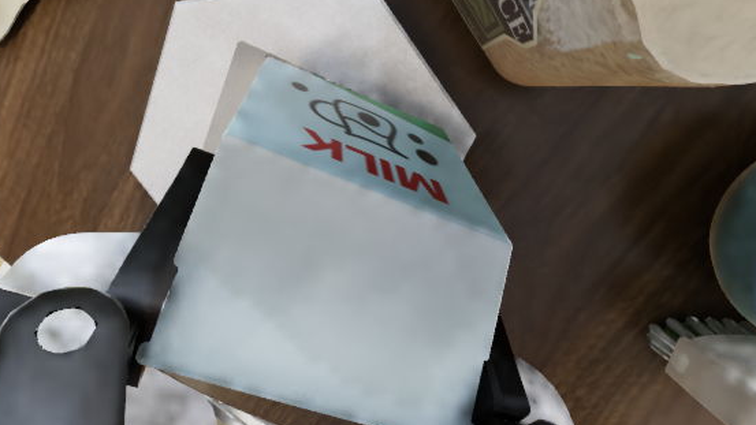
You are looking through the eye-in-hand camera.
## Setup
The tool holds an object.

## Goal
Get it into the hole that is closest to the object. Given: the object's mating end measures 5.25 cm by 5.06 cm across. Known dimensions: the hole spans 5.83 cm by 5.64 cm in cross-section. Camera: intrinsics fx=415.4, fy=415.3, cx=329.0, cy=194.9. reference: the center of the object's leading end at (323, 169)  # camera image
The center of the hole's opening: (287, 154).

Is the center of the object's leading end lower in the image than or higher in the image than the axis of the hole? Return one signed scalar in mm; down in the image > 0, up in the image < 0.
1.6

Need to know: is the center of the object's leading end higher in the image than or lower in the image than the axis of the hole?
lower

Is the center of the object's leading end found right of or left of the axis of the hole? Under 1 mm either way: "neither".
right

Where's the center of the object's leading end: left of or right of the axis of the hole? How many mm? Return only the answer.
16.0 mm right

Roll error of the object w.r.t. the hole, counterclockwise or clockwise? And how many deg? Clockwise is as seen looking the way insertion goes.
1° clockwise

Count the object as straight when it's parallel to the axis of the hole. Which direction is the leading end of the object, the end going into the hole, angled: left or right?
left

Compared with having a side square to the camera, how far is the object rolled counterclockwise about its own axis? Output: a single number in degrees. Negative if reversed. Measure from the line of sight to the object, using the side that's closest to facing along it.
-20

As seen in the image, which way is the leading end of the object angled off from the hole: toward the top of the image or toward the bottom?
top

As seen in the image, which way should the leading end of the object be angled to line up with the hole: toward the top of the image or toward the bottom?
bottom
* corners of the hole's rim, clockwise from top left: (238, 39), (401, 111), (332, 258), (188, 190)
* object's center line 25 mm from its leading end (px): (322, 215)
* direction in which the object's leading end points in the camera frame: [0.01, -0.51, 0.86]
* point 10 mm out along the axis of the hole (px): (278, 158)
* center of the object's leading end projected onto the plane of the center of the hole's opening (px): (333, 159)
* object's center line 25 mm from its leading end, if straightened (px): (304, 188)
